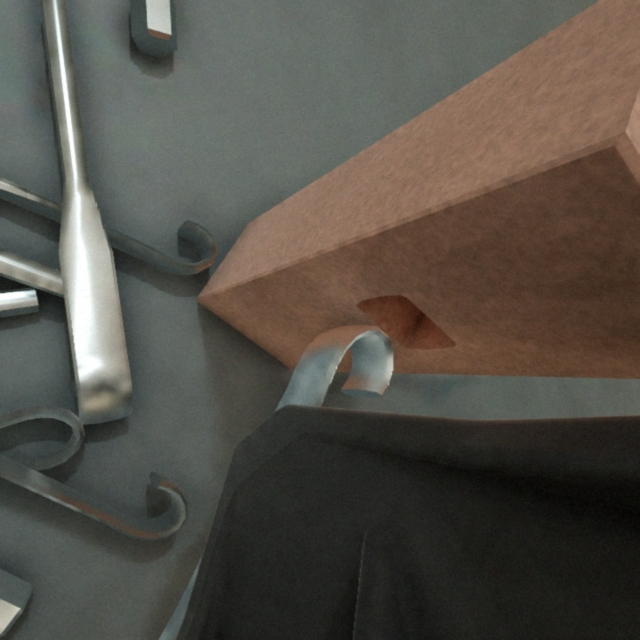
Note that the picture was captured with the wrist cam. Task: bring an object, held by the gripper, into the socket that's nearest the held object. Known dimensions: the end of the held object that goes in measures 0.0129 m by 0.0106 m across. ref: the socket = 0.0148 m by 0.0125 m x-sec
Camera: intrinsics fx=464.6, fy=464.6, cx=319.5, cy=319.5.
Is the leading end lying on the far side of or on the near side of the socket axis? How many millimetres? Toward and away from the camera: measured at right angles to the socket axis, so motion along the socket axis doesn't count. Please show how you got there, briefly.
Leading end at (365, 331), socket at (404, 324)
Gap along the axis ≈ 2.1 mm
Pushed straight in, it lands at (370, 321)
Its miss has a component of 12.2 px to the far side
Scale that way ≈ 2.46 px/mm
Offset = 12.2 / 2.46 = 5.0 mm
Answer: Far side, 5.0 mm
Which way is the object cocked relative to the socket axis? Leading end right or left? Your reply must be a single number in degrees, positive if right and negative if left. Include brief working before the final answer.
Leading end at (365, 331)
10 mm back along its center line: (341, 380)
If it were straight, that would be at (340, 380)
The difference has a component of 1.0 px right
At about 5.99 px/mm, that's 1.0 / 5.99 = 0.2 mm
Its rear end leans asin(0.2 / 10) = 1° that way, so its leading end points left
Answer: -1
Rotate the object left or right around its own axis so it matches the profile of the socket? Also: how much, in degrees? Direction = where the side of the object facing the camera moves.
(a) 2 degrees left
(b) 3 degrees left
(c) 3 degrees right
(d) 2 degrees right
b
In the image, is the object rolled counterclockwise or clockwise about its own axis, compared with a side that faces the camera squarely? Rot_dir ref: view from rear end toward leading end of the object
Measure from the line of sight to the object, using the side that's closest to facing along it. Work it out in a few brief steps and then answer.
Across its leading end, its midline runs from (351, 318) to (378, 342)
Square to the camera, that would run from (346, 321) to (384, 340)
So it's rolled about 35° clockwise
Answer: Clockwise
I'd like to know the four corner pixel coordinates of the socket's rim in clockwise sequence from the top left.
(351, 302), (401, 292), (460, 347), (407, 349)
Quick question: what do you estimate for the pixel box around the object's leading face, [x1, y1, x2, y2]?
[338, 318, 394, 343]
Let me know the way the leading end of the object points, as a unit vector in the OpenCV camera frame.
[0.44, -0.81, 0.39]
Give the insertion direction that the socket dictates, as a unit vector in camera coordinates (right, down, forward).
[0.45, -0.81, 0.37]
